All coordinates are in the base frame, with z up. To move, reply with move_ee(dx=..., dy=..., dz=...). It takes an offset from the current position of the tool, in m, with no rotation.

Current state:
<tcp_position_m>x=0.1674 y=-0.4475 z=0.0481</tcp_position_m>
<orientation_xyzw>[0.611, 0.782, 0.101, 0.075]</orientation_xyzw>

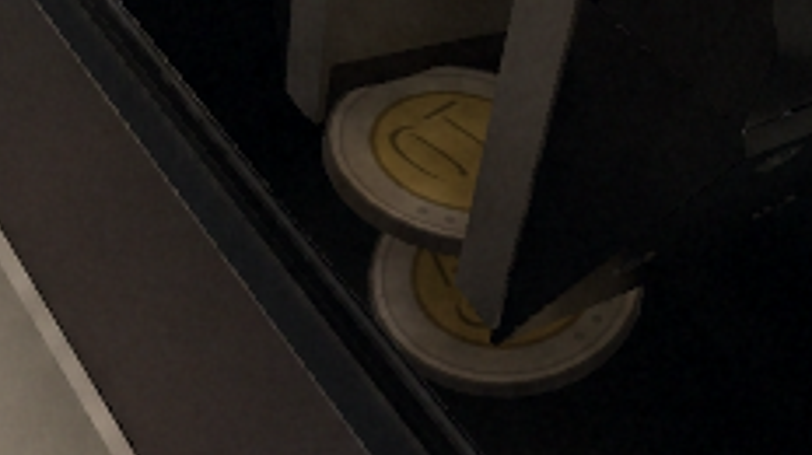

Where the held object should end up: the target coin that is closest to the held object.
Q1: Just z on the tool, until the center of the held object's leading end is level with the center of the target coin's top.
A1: move_ee(dx=0.0000, dy=0.0000, dz=-0.0095)
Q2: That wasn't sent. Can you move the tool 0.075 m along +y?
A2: move_ee(dx=0.0000, dy=0.0750, dz=0.0000)
